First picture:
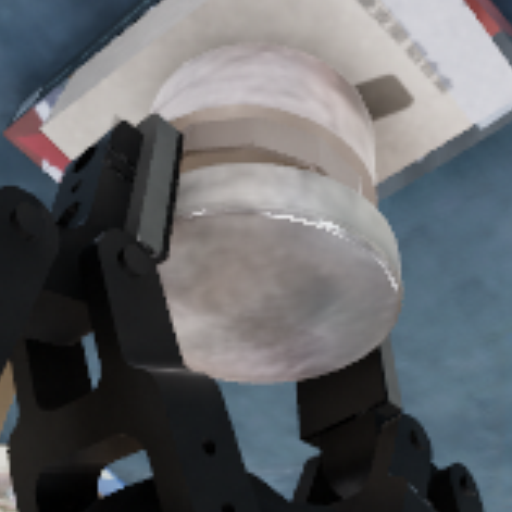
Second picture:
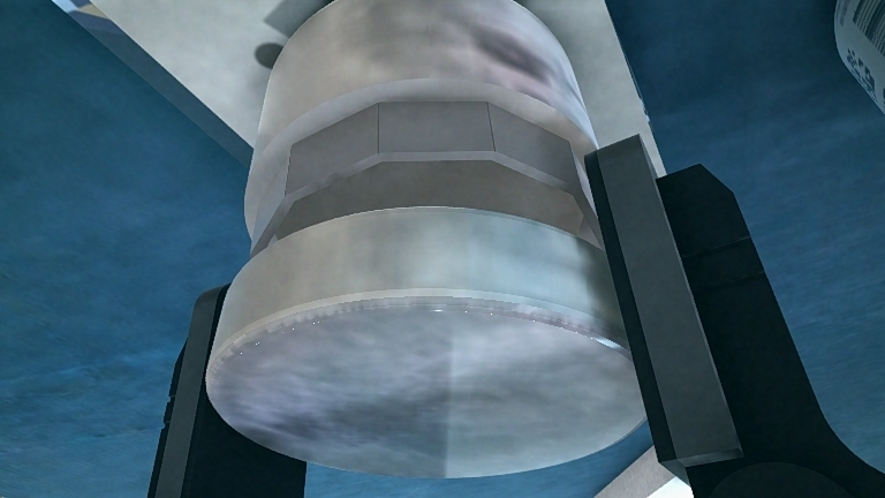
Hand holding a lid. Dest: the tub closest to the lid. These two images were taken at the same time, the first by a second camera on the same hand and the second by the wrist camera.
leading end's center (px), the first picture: x=255, y=262
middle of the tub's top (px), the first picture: x=244, y=239
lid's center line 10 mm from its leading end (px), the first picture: x=252, y=300
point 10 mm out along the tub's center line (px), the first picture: x=238, y=273
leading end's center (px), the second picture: x=434, y=333
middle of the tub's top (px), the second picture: x=432, y=280
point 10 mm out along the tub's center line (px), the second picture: x=436, y=339
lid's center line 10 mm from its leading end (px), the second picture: x=434, y=398
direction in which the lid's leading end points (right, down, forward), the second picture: [0.01, -0.81, 0.59]
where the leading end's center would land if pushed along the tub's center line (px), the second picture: x=432, y=293
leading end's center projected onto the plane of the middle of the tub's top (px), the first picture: x=259, y=238
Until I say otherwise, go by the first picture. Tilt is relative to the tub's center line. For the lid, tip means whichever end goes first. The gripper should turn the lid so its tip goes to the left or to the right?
So the tip goes to the right.
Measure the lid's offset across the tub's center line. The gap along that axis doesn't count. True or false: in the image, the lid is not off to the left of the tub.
True
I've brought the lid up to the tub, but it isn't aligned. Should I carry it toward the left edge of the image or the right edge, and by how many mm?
The left edge, 3.1 mm
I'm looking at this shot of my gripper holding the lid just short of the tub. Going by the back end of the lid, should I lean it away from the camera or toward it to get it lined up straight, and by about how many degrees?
Toward the camera, 3°
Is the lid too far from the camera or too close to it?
Too close to the camera, by 1.0 mm.
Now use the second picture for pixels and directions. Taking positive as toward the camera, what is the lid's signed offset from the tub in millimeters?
-3.2 mm
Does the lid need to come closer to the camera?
Yes.
